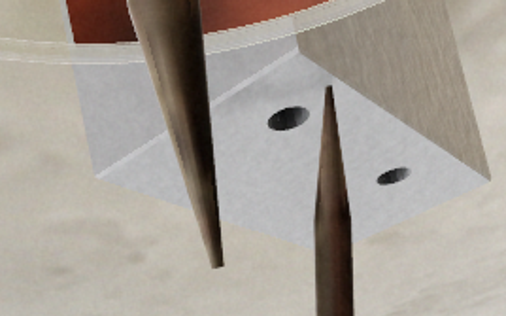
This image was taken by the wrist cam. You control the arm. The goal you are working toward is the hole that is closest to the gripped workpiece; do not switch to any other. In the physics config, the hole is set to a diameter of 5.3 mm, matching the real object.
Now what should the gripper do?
Tilt the gripped workpiece's back end 11.4° to the right, pivoting on its leading end. Shift the gripped workpiece 5 mm to the left and 5 mm further from the camera. Then guide it straight in.

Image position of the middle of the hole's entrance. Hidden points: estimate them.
(288,118)

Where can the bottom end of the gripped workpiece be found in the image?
(328,87)

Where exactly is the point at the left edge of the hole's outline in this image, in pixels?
(267,125)

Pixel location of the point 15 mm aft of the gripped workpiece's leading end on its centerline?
(332,213)

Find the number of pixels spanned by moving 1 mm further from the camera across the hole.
4.0

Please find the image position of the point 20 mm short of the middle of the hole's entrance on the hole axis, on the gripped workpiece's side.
(324,272)

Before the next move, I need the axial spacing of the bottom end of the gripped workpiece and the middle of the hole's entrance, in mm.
0

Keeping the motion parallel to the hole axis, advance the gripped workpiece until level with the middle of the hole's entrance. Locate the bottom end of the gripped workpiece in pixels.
(328,83)

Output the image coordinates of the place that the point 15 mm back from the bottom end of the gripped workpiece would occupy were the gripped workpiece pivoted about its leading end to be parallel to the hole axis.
(358,207)
